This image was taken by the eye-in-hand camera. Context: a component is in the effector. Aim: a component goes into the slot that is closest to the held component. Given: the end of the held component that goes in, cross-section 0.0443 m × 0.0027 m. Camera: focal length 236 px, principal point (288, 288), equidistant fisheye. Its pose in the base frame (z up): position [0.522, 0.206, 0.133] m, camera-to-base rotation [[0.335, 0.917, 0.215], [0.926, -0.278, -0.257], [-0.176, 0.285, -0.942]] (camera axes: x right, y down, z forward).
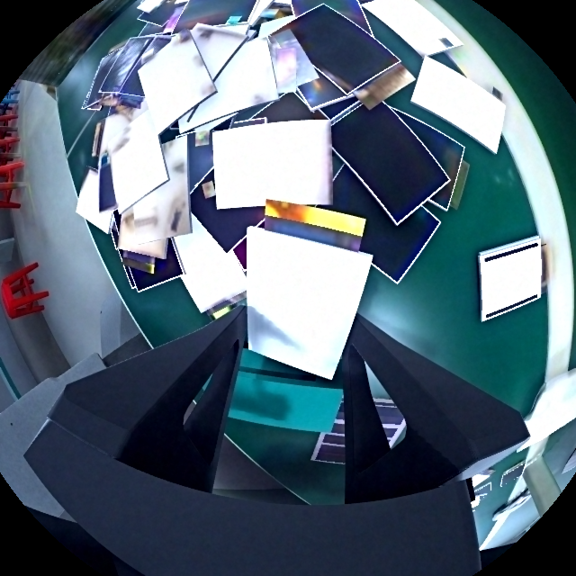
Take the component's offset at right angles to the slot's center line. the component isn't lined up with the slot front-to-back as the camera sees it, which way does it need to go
back, away from the camera

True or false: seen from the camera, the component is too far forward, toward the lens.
True

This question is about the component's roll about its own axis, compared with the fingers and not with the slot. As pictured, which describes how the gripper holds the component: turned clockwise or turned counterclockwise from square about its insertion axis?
It's held turned clockwise from square.

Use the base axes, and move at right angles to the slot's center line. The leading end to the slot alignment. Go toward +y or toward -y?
-y

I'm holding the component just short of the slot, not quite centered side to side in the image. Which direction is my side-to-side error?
Rightward.

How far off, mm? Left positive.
-8.7 mm

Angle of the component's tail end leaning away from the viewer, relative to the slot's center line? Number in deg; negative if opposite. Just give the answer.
-1

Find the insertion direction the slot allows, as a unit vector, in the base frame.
[0.89, -0.35, -0.29]

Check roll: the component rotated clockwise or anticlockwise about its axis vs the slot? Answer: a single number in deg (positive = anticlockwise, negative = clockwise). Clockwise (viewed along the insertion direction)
-12

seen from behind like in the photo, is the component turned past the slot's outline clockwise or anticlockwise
clockwise

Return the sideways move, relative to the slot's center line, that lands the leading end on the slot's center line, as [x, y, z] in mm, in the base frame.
[-3.2, -8.4, 0.4]
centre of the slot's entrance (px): (273, 373)
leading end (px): (289, 363)
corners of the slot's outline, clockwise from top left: (234, 364), (316, 376), (315, 381), (232, 369)
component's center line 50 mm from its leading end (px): (303, 274)
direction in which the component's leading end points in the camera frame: [-0.09, 0.83, 0.55]
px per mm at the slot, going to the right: 1.9
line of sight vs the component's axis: 38°
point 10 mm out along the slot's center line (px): (271, 362)
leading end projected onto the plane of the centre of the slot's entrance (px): (289, 375)
